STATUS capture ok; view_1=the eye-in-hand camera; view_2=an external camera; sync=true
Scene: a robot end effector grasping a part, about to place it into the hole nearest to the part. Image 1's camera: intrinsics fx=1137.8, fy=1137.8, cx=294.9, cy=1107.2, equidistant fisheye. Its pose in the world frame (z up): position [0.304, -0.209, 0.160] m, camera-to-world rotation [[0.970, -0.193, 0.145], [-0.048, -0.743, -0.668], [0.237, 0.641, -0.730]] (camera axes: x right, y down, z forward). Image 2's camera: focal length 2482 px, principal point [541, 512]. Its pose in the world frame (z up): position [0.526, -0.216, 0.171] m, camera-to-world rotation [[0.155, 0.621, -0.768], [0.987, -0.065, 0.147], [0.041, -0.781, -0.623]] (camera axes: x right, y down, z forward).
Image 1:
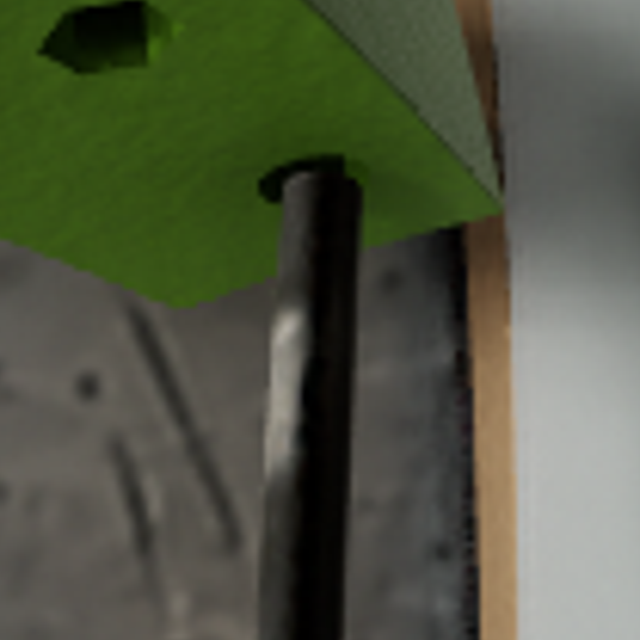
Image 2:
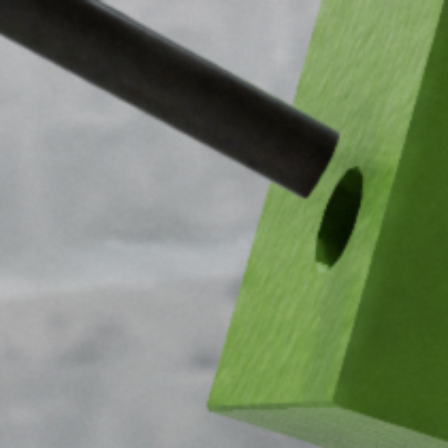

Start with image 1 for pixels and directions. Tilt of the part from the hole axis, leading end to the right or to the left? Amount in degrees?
right, 10°

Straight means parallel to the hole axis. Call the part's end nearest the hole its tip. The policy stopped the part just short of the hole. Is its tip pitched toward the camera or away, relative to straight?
Its tip is pitched away from the camera.

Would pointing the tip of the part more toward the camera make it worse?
No

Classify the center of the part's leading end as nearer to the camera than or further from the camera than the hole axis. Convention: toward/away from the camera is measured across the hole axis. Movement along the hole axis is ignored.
nearer

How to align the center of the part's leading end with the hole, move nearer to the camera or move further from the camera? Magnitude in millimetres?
further, 4 mm

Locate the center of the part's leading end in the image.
[322, 191]

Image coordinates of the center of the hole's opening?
[314, 182]

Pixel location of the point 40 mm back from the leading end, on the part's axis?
[299, 607]

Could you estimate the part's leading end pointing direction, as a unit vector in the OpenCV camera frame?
[0.05, -0.98, -0.19]

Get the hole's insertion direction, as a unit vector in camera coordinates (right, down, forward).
[-0.14, -0.95, -0.29]

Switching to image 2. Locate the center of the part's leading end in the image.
[322, 165]

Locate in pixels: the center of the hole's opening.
[338, 219]

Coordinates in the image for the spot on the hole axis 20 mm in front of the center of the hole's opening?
[132, 147]

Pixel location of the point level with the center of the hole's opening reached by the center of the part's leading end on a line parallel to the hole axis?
[357, 178]

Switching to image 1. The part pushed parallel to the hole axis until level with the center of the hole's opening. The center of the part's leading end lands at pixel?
[316, 160]

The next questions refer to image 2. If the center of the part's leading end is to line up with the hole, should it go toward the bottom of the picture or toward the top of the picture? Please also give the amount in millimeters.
down, 4 mm

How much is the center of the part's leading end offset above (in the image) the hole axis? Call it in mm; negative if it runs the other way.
4

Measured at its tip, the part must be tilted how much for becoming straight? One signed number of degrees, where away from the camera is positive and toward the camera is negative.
+9°
